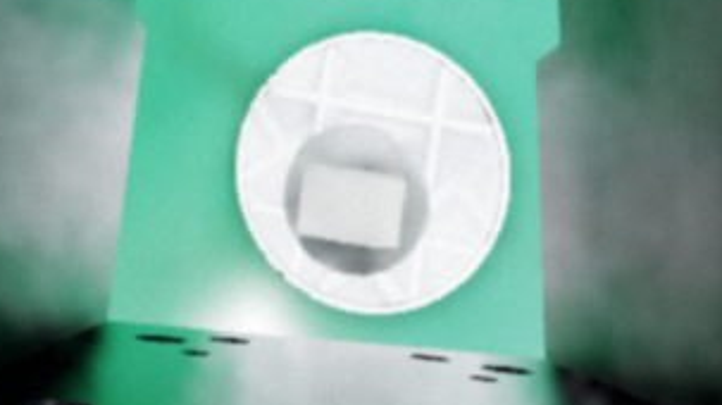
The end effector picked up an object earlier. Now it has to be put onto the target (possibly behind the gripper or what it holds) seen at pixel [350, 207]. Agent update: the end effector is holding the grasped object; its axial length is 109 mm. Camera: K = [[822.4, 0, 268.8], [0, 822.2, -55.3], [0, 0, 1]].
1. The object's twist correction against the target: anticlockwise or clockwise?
The twist correction is clockwise.

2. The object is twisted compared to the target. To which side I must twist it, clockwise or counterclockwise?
Clockwise

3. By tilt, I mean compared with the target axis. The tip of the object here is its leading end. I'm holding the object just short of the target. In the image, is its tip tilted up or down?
Down

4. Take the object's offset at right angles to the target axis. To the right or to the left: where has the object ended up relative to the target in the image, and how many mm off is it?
To the left, 2 mm

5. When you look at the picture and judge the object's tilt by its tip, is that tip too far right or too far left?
The tip is too far left.

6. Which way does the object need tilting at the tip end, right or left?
Right

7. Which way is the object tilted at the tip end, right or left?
Left

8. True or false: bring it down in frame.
True

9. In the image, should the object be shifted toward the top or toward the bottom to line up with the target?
Toward the bottom
